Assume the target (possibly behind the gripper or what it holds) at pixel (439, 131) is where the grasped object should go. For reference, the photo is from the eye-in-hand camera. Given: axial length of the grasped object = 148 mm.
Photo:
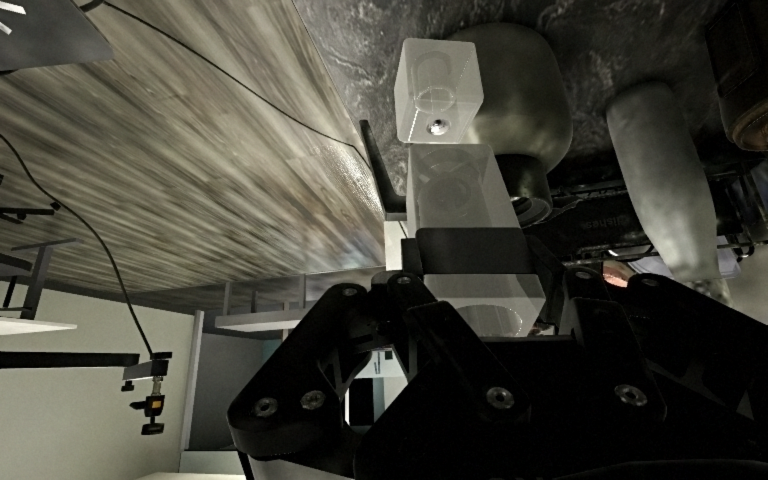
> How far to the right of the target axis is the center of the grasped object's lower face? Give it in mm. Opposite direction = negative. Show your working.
Leading end at (445, 176), target at (439, 131)
Gap along the axis ≈ 33.5 mm
Pushed straight on, it lands at (440, 130)
Its miss has a component of 1.0 px right
Scale that way ≈ 1.58 px/mm
Offset = 1.0 / 1.58 = 0.6 mm
So: 0.6

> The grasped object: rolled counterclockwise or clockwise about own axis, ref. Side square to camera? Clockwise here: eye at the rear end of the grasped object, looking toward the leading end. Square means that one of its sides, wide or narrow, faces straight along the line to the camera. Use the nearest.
clockwise

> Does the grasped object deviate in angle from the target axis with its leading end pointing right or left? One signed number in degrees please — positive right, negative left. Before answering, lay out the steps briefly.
Leading end at (445, 176)
50 mm back along its center line: (456, 235)
If it were straight, that would be at (454, 254)
The difference has a component of 3.9 px right
At about 1.87 px/mm, that's 3.9 / 1.87 = 2.1 mm
Its rear end leans asin(2.1 / 50) = 2° that way, so its leading end points left
So: -2

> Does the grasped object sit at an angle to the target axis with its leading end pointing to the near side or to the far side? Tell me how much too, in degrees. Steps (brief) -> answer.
If it were straight, the grasped object would be seen about 61° from end-on
It's seen about 38° from end-on
Its rear end leans 61 - 38 = 23° to the near side, so its leading end points to the far side
So: far side, 23°

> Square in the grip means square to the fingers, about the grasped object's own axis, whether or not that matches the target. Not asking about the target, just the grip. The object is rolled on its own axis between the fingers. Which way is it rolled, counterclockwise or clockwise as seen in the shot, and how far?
Clockwise, 3°

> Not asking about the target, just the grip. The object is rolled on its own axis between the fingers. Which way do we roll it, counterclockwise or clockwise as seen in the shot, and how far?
Counterclockwise, 3°
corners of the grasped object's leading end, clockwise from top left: (409, 143), (492, 142), (477, 205), (405, 205)
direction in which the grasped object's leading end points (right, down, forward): [0.00, -0.73, 0.68]
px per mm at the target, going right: 1.6
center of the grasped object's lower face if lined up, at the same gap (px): (444, 177)
